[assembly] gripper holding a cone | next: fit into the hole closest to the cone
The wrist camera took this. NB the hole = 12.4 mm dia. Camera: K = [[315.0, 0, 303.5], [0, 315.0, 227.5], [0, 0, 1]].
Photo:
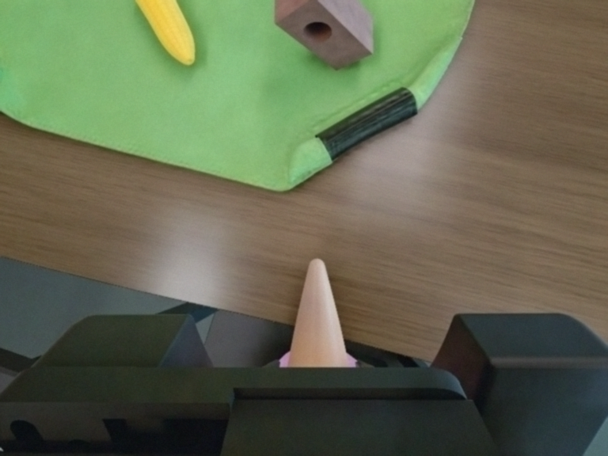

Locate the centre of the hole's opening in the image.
[317, 32]
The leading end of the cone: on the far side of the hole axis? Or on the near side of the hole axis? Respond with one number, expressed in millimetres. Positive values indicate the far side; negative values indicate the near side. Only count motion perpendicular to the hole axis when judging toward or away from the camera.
-0.6
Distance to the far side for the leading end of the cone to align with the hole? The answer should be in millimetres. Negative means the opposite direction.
0.6
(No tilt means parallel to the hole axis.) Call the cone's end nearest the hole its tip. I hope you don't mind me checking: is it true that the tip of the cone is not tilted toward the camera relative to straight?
No
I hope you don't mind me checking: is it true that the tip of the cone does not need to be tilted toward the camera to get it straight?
Yes
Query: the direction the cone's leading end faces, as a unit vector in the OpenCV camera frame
[-0.02, -0.95, -0.31]
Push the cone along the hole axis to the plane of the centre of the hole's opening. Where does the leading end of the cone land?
[318, 31]
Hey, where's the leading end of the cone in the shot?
[316, 259]
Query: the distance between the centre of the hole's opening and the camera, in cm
15.6 cm
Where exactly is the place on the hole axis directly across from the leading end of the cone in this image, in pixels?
[315, 259]
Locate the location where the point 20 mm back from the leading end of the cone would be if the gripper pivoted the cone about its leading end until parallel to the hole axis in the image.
[316, 311]
